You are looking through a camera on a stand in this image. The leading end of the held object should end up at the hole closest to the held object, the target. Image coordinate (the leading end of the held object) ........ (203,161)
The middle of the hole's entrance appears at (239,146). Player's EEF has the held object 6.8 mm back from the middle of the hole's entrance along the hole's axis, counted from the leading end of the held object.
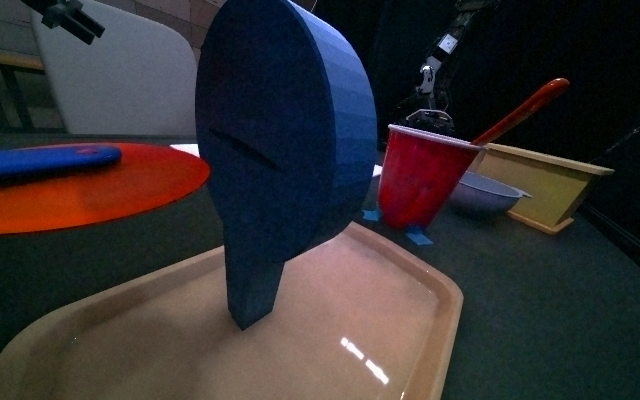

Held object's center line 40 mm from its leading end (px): (41,178)
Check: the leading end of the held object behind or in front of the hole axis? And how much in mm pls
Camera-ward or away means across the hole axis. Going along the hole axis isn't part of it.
Behind, 17 mm
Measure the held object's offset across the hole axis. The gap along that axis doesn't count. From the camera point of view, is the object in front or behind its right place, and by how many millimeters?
Behind, 17 mm
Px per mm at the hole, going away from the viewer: 1.3
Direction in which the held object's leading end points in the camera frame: [0.70, -0.24, 0.68]
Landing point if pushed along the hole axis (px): (221,160)
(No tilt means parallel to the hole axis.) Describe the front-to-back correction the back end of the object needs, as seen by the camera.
Leaning toward the camera
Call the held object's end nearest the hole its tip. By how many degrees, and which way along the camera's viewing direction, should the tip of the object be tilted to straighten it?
2° away from the camera
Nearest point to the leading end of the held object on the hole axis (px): (220,147)
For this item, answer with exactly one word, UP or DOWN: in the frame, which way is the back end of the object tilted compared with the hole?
DOWN
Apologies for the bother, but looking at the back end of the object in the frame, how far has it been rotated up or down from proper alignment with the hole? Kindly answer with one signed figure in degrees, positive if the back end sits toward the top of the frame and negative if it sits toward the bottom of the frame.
-3°
